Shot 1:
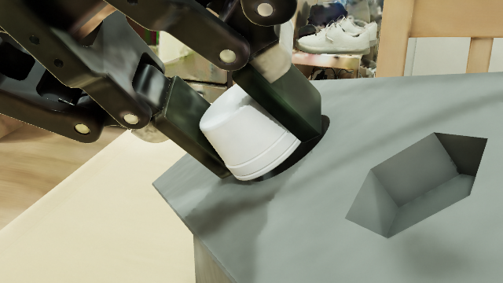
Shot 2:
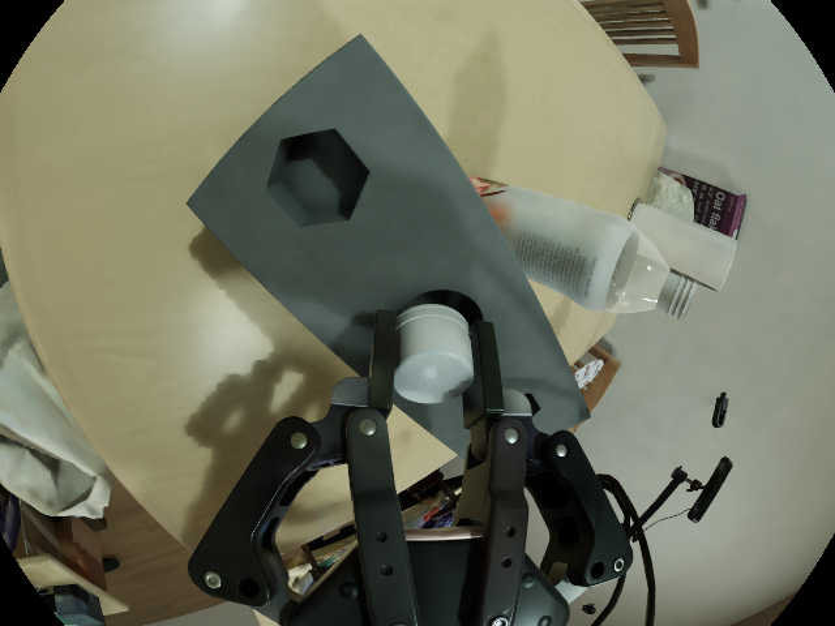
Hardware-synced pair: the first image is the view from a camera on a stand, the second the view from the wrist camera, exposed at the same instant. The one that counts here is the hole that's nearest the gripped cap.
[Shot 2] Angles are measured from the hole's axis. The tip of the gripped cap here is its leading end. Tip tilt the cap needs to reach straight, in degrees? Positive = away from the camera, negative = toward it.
+5°
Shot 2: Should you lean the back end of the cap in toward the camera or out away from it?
toward
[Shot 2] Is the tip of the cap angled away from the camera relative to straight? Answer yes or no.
no
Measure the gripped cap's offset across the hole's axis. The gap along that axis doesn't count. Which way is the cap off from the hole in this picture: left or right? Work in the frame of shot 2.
left
